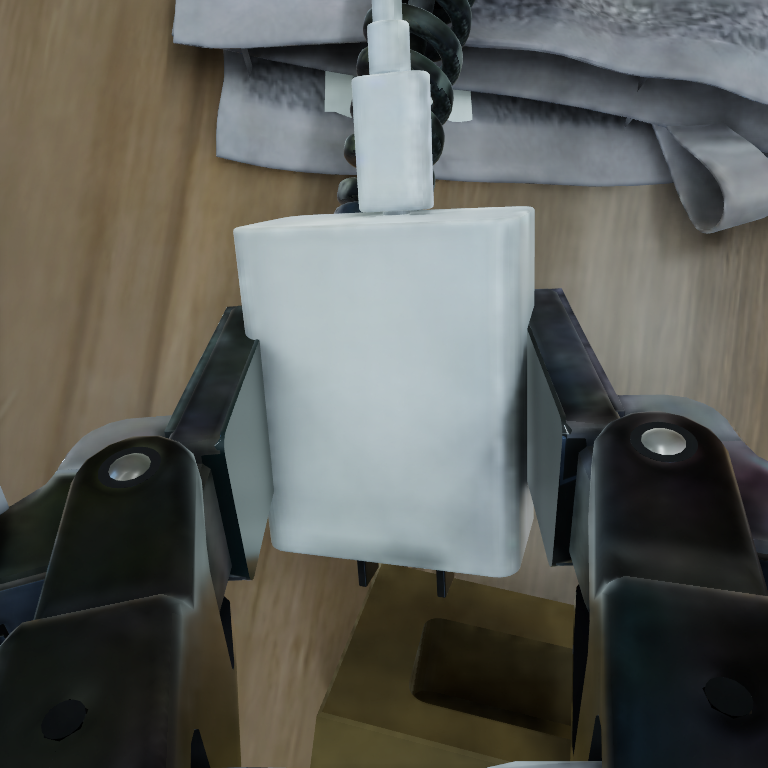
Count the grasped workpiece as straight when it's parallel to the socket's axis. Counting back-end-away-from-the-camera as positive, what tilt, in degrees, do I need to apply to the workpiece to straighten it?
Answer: 3 degrees
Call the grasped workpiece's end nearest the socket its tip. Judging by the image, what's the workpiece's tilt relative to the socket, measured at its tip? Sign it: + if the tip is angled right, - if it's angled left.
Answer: 11°
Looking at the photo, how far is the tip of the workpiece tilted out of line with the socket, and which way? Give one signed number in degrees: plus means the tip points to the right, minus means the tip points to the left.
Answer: 11°
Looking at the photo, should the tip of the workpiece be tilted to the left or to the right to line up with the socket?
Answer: To the left.
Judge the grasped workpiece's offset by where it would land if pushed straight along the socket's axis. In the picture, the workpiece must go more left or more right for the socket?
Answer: More right
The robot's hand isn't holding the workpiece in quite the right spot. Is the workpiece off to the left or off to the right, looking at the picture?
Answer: It's off to the left.
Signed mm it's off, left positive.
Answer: 23 mm
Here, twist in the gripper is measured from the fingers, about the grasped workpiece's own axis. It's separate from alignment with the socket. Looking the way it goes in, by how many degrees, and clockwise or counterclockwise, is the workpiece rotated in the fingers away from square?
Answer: It's rotated 17° clockwise away from square.
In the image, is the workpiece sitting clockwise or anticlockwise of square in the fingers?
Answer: clockwise
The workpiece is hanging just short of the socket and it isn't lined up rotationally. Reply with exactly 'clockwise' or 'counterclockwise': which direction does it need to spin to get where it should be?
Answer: counterclockwise
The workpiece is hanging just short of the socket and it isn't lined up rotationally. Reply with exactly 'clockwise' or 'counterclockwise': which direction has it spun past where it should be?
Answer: clockwise
